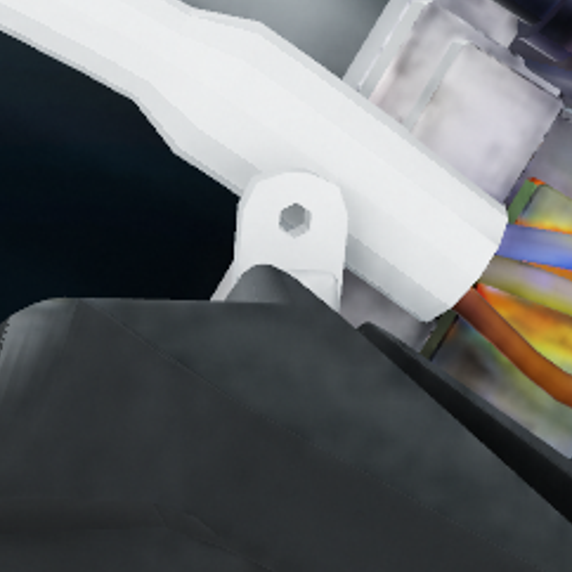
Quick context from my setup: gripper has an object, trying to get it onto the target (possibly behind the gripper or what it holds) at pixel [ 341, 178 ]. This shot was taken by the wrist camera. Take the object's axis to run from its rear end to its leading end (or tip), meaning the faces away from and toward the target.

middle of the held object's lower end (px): [281, 304]
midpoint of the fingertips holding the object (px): [279, 364]
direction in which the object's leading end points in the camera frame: [-0.15, -0.22, 0.97]

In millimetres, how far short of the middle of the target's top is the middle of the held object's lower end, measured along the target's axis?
Can't tell exactly when looking along the axis: roughly 0 to 5 mm. A side view would settle it.
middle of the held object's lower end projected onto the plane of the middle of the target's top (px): [278, 299]
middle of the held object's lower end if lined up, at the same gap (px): [344, 181]

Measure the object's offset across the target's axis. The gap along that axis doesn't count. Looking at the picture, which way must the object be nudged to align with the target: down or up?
Up

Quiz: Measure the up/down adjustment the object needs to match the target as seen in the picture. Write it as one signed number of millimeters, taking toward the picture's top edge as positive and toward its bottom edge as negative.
+9.3 mm

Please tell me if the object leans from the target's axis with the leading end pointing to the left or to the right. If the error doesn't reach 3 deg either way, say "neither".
neither

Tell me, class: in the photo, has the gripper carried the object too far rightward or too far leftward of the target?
It has carried it too far leftward.

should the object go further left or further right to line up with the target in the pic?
further right
